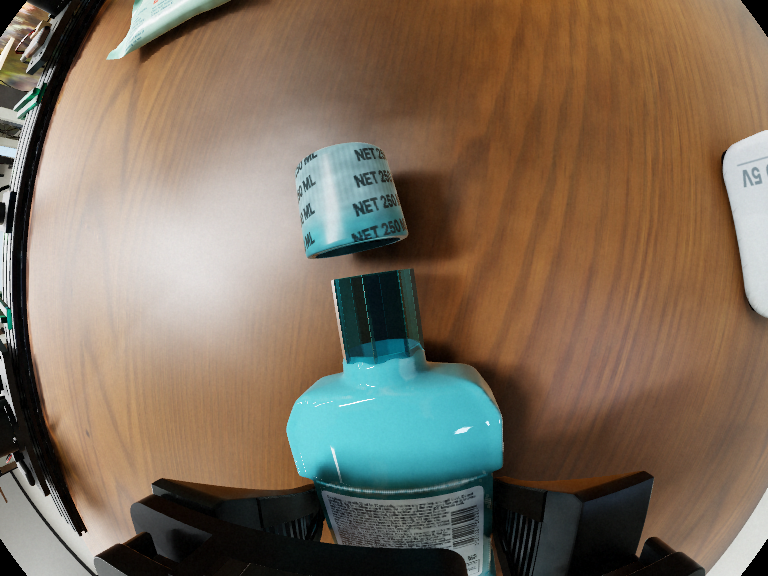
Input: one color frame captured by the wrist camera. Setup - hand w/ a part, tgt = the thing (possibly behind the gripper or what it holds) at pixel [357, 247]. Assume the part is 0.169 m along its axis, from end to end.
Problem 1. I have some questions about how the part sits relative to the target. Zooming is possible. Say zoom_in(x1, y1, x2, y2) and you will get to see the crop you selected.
zoom_in(150, 130, 560, 540)
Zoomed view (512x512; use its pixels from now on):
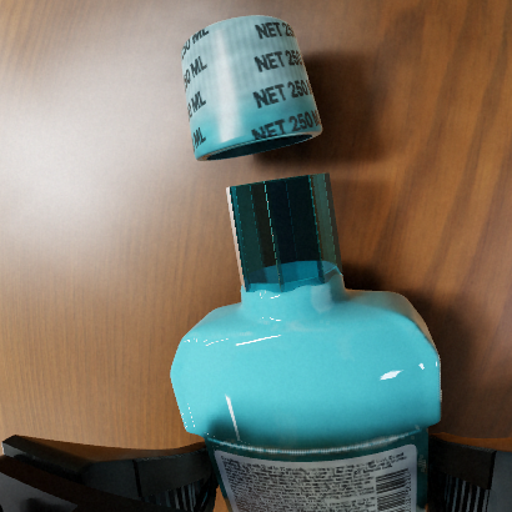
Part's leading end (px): [276, 180]
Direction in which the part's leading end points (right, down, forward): [-0.15, -0.99, -0.03]
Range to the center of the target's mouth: 10.0 cm

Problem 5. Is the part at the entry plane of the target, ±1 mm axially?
No
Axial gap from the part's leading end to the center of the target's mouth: 9.0 mm
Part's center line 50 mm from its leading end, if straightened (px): [315, 356]
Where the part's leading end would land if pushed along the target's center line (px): [268, 146]

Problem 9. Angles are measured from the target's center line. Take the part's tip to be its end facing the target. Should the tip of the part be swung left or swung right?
It should be swung left.

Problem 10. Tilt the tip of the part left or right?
Left

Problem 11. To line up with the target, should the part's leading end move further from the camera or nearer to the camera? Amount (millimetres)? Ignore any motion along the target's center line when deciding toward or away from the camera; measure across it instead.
Can't tell exactly from this view: somewhere between 12.0 mm nearer and 1.0 mm further. I'd look again from closer, or from another side.
